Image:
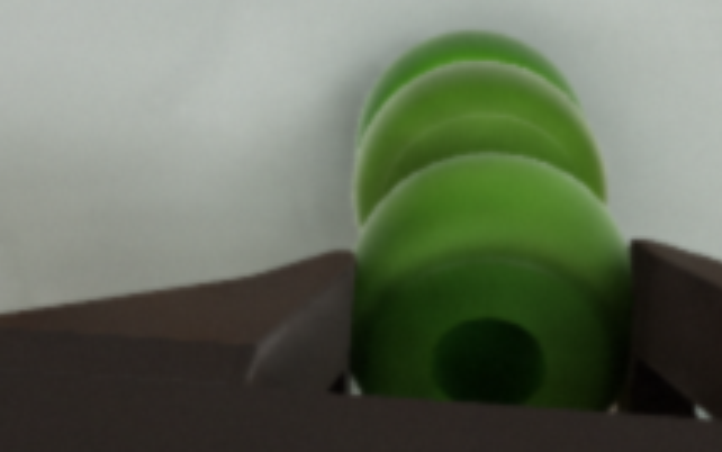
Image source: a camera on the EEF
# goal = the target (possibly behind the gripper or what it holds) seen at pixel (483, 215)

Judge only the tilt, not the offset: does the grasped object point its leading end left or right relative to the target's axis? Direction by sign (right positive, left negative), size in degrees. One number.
6
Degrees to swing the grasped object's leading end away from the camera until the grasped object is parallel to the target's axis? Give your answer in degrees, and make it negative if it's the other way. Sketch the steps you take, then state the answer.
Leading end at (491, 256)
10 mm back along its center line: (490, 313)
If it were straight, that would be at (497, 289)
The difference has a component of 23.8 px away from the camera
At about 9.75 px/mm, that's 23.8 / 9.75 = 2.4 mm
Its tail end leans asin(2.4 / 10) = 14° that way, so its leading end points towards the camera
So: 14
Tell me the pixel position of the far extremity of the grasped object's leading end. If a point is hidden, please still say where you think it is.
(510, 358)
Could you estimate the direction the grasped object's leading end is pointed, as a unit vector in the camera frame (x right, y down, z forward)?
[0.07, -0.52, 0.85]
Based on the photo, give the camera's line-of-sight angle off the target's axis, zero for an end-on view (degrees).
18
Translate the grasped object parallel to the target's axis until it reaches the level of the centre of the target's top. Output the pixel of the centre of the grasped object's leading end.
(485, 213)
